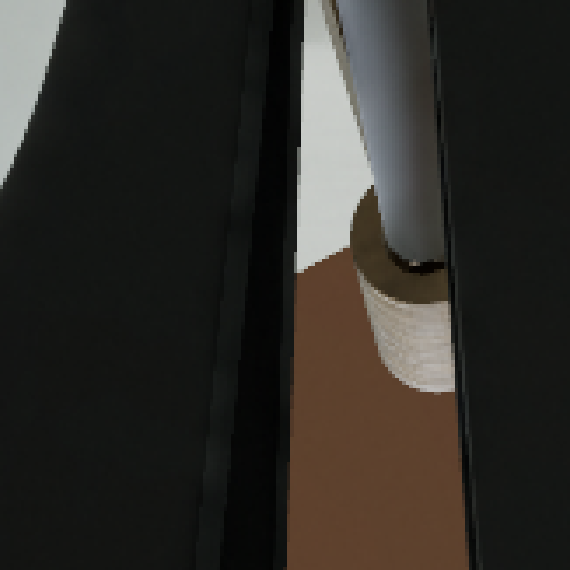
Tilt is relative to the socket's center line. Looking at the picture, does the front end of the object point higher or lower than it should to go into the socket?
higher
